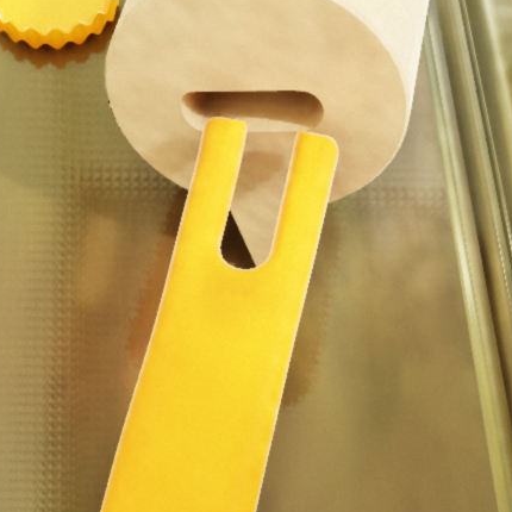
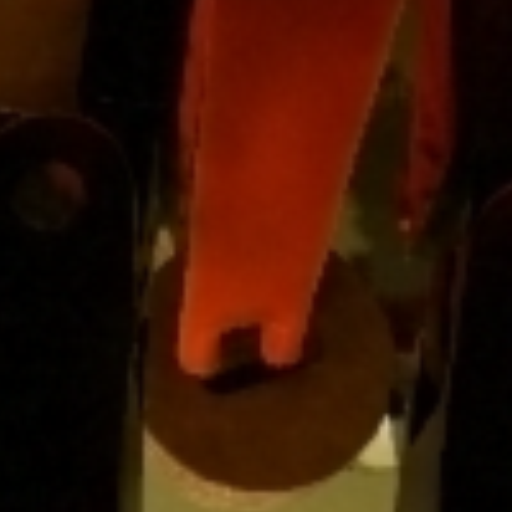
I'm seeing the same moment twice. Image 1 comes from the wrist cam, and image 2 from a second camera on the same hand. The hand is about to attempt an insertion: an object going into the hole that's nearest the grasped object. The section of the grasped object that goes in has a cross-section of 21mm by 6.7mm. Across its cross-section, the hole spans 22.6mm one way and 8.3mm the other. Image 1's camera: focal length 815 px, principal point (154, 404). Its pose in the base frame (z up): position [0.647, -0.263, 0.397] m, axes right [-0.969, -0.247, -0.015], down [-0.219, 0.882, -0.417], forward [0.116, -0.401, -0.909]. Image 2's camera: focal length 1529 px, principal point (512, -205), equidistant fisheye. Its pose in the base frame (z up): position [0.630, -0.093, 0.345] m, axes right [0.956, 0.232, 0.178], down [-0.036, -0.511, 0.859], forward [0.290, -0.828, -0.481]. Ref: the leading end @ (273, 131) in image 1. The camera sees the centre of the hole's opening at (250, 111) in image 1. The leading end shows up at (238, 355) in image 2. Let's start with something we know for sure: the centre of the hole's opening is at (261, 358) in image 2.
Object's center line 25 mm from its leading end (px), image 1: (238, 274)
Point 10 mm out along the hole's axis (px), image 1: (237, 160)
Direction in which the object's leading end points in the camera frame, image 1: [0.24, -0.93, 0.28]
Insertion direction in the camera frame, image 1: [0.25, -0.88, 0.40]
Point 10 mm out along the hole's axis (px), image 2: (265, 347)
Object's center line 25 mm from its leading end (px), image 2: (246, 308)
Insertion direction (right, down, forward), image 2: [-0.23, 0.51, 0.83]
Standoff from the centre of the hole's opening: 2.7 mm
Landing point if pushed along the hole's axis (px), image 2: (237, 358)
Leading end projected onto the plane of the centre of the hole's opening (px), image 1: (276, 118)

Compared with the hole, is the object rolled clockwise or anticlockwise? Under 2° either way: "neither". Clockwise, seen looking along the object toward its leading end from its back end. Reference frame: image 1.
Clockwise

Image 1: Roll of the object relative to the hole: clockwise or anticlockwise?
Clockwise

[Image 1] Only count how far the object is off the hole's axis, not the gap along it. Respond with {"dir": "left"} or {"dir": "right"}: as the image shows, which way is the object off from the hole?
{"dir": "right"}

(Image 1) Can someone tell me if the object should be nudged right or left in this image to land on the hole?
It should be nudged left.

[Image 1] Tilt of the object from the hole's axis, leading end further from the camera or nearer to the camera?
Nearer

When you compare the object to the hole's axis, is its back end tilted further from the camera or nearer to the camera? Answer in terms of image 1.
Further
